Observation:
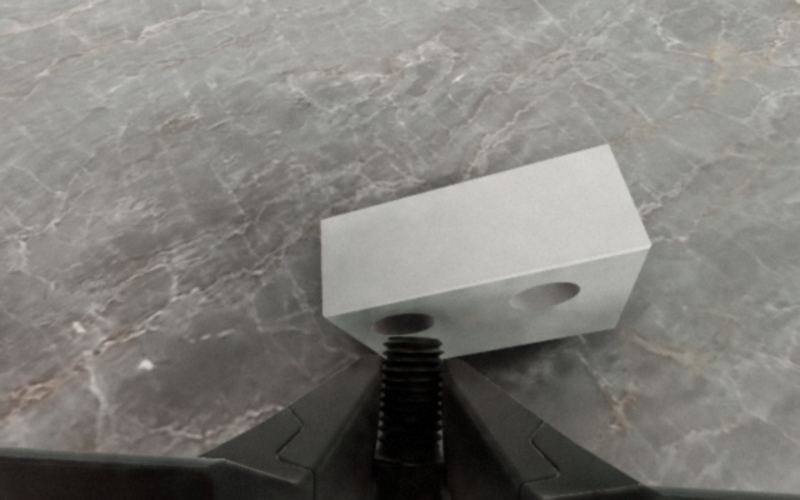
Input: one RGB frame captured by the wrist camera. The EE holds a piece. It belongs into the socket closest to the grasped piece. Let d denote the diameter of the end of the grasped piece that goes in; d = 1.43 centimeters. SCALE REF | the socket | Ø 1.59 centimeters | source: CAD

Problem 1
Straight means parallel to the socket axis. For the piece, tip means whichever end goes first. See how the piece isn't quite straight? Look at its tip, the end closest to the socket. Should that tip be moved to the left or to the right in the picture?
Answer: Left
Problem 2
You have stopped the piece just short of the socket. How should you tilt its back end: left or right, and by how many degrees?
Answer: Right, 10°
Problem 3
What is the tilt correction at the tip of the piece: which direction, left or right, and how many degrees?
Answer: Left, 10°
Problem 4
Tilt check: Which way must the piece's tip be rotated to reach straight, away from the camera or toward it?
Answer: The tip must be rotated 13° away from the camera.
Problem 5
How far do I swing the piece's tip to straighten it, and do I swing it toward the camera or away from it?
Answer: 13°, away from the camera
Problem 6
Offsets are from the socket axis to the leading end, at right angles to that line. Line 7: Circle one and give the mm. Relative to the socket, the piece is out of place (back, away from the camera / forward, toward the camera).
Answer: Forward, toward the camera, 4.9 mm
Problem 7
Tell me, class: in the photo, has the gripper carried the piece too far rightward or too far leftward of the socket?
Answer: It has carried it too far rightward.
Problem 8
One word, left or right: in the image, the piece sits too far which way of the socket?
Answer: right
